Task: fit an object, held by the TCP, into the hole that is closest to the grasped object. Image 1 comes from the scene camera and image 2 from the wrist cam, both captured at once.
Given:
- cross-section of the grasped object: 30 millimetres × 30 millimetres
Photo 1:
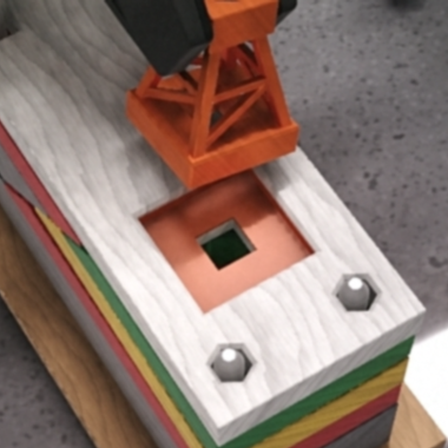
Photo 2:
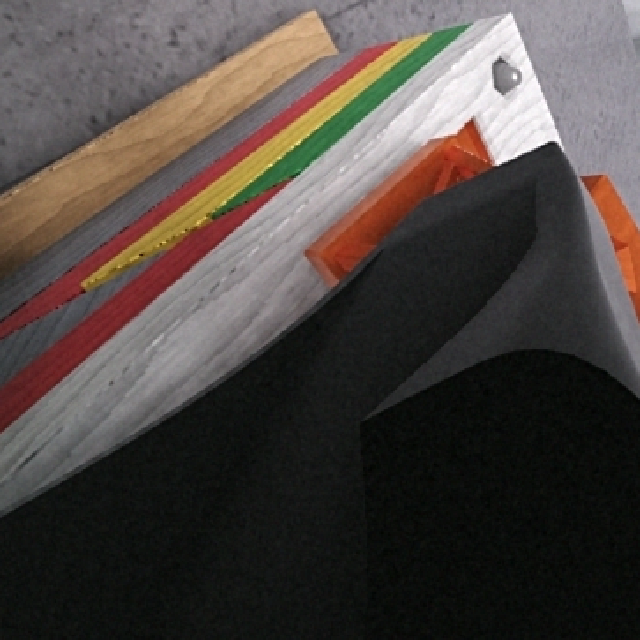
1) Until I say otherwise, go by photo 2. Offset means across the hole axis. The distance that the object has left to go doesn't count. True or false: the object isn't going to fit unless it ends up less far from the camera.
False

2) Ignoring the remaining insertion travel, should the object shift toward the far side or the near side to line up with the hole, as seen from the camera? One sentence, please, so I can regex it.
It should shift toward the far side.

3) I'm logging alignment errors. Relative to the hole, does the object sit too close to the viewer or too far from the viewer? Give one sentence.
It sits too close to the viewer.

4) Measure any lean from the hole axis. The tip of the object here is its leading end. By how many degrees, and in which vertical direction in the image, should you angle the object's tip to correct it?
2° up

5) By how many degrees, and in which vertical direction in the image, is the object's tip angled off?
2° down

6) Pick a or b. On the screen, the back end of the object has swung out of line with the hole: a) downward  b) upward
b

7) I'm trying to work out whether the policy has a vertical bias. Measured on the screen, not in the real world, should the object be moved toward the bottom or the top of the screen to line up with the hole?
Top

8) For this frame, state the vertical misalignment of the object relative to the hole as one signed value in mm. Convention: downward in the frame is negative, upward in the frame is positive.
-9.1 mm

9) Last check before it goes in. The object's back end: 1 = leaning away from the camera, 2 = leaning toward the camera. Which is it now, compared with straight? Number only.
2
